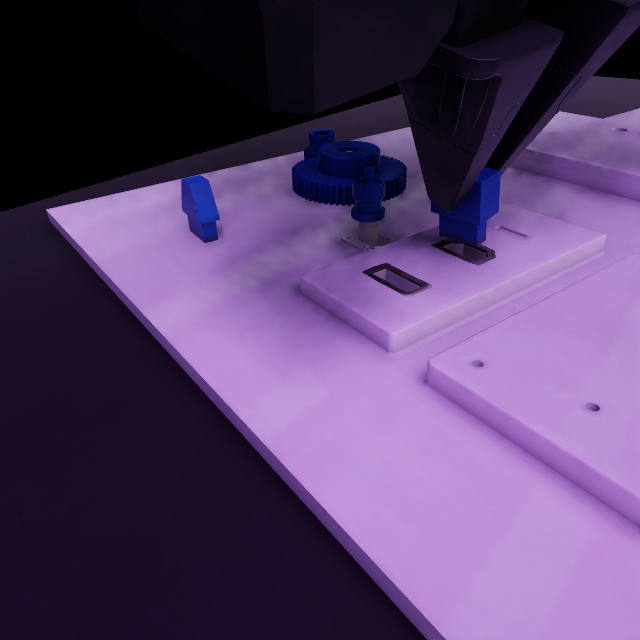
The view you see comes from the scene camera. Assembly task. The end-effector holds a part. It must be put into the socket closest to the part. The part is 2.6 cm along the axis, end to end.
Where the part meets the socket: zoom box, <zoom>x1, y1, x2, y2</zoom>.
<zoom>410, 170, 510, 270</zoom>
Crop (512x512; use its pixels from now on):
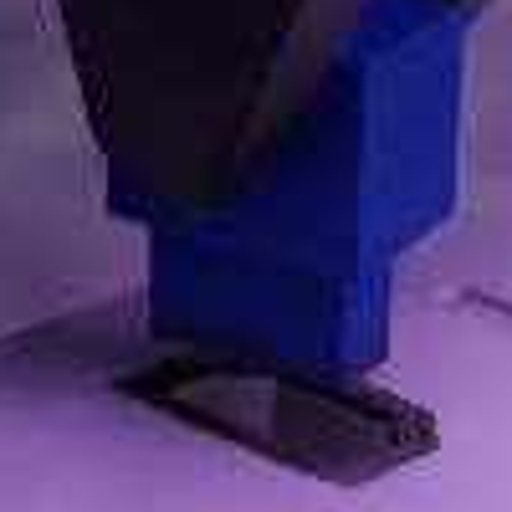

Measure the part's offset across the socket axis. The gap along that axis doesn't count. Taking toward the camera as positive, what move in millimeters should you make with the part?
-2.4 mm

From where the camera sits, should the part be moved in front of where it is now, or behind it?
behind

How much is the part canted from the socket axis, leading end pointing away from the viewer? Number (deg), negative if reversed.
7.0

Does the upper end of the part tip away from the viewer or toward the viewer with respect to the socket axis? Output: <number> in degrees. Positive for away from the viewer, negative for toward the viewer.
-7.0

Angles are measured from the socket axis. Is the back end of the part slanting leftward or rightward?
It slants leftward.

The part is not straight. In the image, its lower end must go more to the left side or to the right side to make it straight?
left

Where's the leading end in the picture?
(275, 339)

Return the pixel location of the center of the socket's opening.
(289, 408)

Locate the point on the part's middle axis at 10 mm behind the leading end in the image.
(276, 217)

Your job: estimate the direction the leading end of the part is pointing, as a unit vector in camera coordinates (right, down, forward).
[0.14, 0.79, 0.60]

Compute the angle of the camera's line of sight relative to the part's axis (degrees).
60.1

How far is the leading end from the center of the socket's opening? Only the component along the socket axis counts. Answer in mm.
6.4 mm

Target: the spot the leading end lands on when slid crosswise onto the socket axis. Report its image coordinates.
(298, 328)

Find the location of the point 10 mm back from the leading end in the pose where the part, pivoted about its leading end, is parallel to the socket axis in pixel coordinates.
(289, 210)

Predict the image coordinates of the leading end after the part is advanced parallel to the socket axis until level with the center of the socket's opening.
(266, 419)
